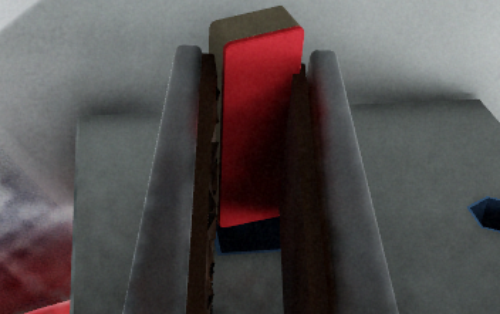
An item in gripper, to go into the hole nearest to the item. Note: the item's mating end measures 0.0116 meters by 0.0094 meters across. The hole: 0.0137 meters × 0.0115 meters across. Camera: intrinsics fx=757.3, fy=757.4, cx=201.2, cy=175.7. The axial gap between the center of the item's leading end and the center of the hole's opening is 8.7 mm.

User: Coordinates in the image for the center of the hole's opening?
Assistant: [253, 230]
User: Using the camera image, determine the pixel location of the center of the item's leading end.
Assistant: [243, 208]
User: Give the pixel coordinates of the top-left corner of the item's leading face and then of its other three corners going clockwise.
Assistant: [205, 196], [265, 189], [282, 220], [218, 229]
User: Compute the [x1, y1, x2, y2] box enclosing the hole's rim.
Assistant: [212, 209, 297, 252]
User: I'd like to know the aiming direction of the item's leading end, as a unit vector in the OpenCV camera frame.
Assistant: [-0.01, 0.83, 0.56]
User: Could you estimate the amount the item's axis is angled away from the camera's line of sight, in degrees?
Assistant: 54°
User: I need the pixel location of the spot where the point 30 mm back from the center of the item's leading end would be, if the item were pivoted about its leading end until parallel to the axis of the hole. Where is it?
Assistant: [253, 46]
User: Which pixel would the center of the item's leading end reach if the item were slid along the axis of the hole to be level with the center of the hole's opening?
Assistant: [240, 247]
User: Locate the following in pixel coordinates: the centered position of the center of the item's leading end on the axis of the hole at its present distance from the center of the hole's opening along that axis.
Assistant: [256, 191]
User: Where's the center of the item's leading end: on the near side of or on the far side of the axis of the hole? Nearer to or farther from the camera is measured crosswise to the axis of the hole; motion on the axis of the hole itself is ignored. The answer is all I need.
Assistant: near side
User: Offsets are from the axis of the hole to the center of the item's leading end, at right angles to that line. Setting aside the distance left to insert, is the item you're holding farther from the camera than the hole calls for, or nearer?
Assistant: Nearer
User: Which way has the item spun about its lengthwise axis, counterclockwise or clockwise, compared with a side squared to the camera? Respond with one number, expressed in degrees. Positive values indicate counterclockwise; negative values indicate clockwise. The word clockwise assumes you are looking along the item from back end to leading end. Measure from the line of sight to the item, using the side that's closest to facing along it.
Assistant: 18
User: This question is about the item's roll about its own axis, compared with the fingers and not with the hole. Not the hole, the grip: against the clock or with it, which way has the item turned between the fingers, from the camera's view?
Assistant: against
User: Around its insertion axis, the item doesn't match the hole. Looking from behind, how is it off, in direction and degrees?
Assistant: Counter-clockwise by 7°
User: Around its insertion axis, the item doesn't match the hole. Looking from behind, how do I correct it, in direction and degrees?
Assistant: Clockwise by 7°
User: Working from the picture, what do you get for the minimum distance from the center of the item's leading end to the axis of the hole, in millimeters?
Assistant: 5.6 mm
